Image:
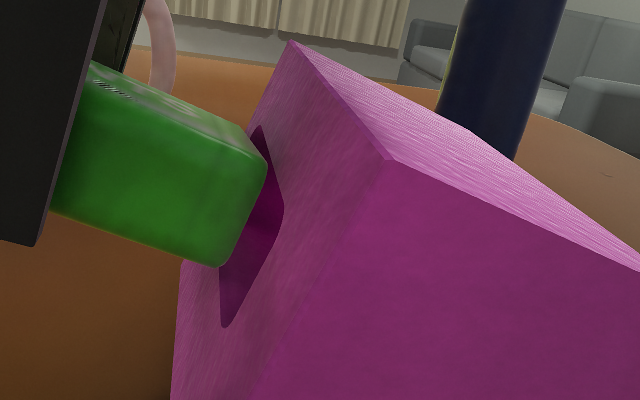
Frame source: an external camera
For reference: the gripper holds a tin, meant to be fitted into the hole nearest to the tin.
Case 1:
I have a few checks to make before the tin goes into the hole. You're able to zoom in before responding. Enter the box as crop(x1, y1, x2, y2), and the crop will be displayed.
crop(0, 0, 380, 380)
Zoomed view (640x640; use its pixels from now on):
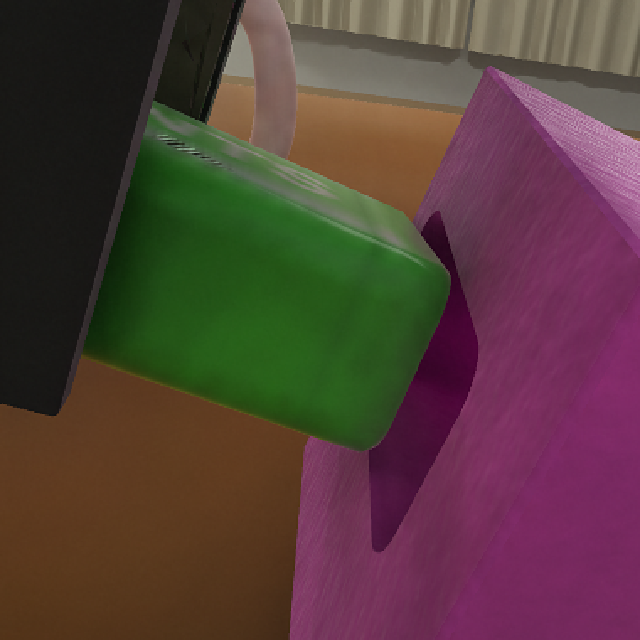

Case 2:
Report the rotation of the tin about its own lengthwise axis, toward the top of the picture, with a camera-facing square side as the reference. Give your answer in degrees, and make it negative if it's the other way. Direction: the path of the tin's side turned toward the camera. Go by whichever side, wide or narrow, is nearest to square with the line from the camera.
-12

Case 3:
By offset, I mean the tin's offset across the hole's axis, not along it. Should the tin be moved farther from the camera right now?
No

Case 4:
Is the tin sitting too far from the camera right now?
Yes

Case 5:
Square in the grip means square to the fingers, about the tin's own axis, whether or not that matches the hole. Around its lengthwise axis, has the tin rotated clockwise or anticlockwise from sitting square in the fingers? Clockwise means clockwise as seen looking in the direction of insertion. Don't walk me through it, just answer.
anticlockwise

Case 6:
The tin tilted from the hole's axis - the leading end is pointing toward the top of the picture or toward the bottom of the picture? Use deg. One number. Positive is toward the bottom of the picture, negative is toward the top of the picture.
1

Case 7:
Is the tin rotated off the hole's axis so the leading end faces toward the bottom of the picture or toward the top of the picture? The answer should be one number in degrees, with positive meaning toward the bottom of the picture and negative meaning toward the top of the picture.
1

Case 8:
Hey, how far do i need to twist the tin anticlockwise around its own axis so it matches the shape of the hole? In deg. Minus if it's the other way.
-10

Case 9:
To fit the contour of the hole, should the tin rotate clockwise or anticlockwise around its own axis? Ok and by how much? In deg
10° clockwise

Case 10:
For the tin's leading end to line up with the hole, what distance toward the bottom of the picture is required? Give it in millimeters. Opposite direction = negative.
3.4

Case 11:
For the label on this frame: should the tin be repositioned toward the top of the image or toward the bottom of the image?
Bottom
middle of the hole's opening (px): [410, 355]
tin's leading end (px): [393, 318]
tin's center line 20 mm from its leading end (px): [239, 256]
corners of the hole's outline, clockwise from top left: [436, 200], [485, 366], [372, 576], [364, 348]
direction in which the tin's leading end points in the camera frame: [0.87, 0.36, 0.34]

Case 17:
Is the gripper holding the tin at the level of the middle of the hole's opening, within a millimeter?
yes
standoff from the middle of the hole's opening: 0.7 mm
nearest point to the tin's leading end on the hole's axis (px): [404, 353]
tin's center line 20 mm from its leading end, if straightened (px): [239, 258]
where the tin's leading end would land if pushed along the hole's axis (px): [398, 320]
